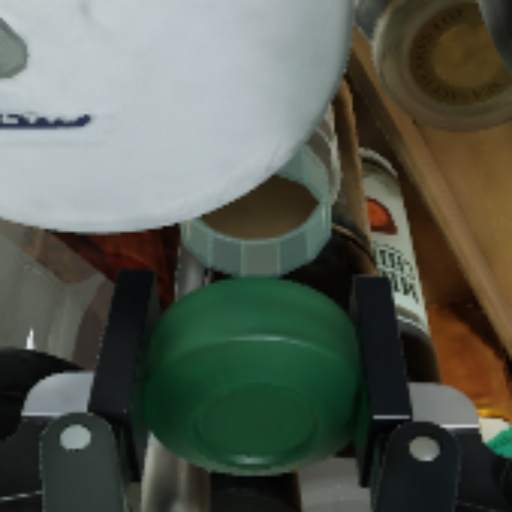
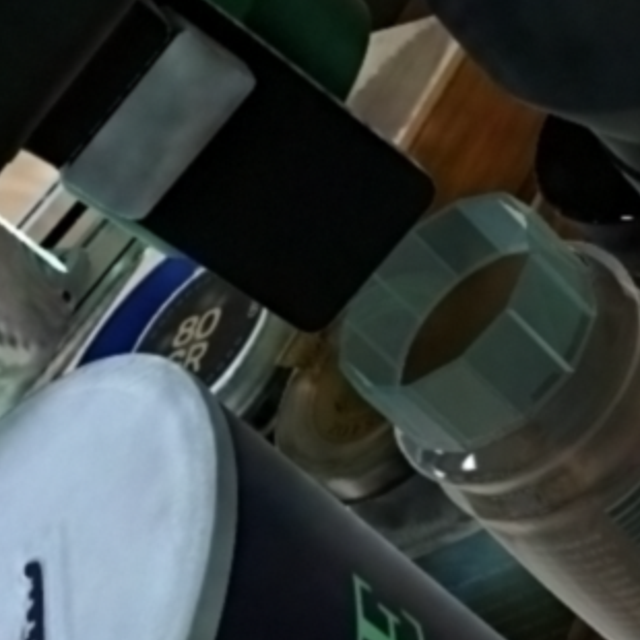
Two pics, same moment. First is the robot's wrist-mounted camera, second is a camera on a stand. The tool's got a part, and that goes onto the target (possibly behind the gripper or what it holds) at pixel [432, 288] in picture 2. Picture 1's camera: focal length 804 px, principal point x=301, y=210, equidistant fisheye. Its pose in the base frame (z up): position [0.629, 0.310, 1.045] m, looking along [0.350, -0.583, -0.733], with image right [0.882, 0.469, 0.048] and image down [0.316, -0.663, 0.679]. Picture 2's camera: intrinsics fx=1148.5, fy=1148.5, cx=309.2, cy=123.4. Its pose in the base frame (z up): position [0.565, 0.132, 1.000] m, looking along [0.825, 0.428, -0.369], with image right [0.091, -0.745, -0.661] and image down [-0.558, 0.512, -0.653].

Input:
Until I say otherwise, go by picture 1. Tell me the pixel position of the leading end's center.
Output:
x=254, y=352
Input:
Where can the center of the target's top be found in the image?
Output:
x=255, y=227
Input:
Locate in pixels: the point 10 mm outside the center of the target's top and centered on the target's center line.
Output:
x=256, y=259
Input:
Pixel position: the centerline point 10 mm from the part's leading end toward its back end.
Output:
x=254, y=392
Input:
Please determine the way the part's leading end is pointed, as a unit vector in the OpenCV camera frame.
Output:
[-0.05, -0.61, 0.79]
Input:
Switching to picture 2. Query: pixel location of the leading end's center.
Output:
x=258, y=123
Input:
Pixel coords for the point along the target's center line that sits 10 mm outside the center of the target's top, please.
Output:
x=385, y=243
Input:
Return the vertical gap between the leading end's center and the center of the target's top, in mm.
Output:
35.0
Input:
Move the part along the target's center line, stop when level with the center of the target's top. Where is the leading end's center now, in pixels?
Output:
x=433, y=291
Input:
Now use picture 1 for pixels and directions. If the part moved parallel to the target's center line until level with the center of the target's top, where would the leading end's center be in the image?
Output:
x=253, y=226
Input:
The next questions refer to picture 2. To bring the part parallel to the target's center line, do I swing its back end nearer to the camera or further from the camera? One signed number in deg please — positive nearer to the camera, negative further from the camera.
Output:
0
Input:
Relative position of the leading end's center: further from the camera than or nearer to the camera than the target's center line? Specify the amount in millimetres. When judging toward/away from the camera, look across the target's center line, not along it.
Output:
0.6 mm nearer
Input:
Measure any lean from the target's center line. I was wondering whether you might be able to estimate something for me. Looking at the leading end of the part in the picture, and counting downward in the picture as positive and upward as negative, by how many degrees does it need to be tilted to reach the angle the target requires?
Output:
+5°
